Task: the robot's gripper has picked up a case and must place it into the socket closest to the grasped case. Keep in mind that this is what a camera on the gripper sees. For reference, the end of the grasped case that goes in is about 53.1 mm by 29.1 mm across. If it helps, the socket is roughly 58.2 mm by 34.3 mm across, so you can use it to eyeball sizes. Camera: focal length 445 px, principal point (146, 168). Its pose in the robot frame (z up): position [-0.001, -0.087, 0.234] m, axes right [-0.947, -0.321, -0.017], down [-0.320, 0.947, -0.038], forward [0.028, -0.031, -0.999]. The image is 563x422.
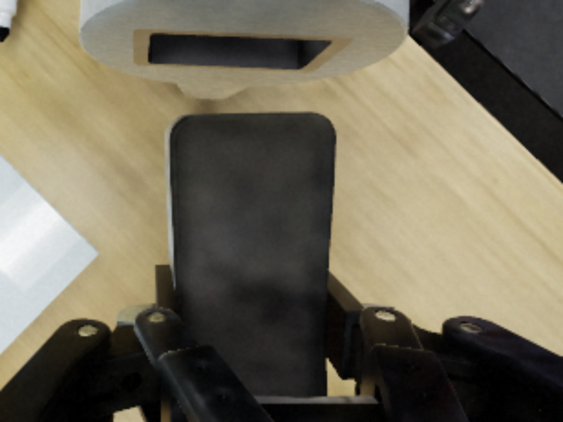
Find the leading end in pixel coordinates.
(244, 111)
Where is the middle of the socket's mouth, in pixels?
(232, 53)
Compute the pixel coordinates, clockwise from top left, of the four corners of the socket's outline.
(146, 32), (337, 40), (300, 70), (148, 63)
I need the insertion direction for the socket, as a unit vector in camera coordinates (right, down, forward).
[0.05, -1.00, 0.04]
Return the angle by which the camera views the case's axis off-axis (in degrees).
87.9
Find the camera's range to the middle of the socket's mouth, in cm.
16.1 cm
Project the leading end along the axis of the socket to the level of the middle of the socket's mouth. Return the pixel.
(246, 51)
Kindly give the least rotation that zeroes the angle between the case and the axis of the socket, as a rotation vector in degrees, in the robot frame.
[7, 2, -3]
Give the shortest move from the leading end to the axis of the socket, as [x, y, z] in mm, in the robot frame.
[4.3, 1.2, -3.1]
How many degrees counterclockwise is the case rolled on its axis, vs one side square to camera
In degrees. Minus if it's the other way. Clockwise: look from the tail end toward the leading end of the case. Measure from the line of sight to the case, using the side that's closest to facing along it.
-11.2
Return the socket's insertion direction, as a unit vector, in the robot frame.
[0.27, -0.96, 0.00]
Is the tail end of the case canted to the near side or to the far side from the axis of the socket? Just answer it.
Far side
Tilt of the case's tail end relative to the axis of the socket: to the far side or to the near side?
Far side
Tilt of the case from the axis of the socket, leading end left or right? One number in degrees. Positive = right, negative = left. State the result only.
-2.1
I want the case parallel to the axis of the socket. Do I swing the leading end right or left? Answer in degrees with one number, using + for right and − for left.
2.1
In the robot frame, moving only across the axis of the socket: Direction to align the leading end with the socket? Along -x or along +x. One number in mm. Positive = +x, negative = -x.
4.3
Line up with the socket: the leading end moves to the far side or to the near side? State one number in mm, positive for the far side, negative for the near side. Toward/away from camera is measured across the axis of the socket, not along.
2.2
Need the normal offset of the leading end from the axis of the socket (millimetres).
5.4
